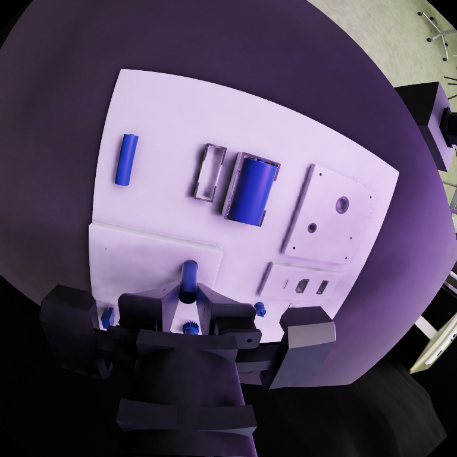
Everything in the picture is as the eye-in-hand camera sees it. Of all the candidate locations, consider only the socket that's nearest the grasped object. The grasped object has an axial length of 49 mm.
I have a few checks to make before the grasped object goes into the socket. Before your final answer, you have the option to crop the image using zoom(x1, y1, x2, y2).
zoom(150, 210, 250, 310)
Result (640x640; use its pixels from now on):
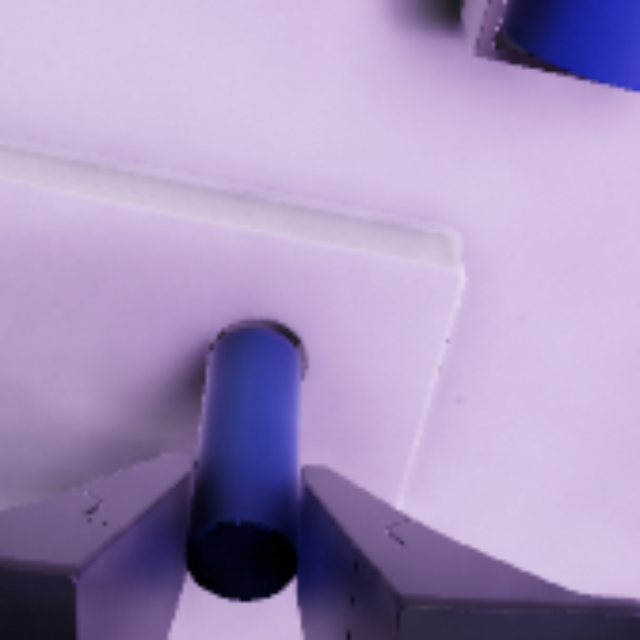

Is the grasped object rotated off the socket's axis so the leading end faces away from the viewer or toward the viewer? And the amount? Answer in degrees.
4° toward
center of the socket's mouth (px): [257, 362]
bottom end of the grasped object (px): [255, 364]
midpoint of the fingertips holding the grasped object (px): [255, 481]
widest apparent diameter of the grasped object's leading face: 94 px
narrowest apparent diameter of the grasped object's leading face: 76 px
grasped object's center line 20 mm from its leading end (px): [249, 437]
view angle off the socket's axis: 31°
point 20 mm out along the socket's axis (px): [254, 428]
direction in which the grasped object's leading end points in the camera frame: [-0.12, -0.41, 0.90]
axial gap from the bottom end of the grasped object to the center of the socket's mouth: 1.7 mm
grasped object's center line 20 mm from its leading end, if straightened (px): [252, 431]
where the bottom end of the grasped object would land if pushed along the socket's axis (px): [255, 359]
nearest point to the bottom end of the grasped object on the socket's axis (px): [257, 367]
